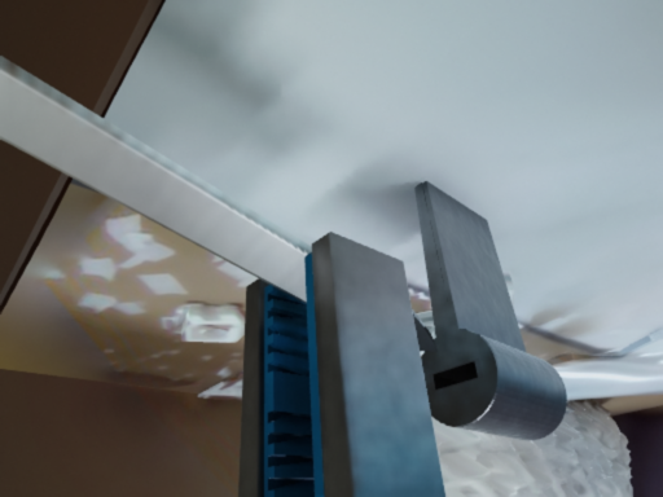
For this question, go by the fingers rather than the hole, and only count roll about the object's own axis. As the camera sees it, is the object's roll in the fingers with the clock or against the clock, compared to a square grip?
against the clock
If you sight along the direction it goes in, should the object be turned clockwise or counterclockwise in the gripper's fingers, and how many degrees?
Clockwise, 18.1 degrees
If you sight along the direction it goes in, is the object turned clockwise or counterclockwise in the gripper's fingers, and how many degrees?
Counterclockwise, 18.1 degrees
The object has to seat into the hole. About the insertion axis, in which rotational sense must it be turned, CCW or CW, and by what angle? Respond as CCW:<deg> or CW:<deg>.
CW:17.3
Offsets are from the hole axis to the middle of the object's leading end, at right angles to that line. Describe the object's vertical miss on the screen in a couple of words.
Too far up
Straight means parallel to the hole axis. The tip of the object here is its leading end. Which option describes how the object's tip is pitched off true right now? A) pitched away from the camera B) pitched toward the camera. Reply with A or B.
B
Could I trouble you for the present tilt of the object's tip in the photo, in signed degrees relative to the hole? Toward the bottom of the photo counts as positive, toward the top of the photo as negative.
+8.6°
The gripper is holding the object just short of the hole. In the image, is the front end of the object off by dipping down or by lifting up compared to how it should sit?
down
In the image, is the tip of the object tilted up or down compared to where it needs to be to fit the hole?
down
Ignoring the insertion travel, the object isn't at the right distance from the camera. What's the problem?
It's too close to the camera.
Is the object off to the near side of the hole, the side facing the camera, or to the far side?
near
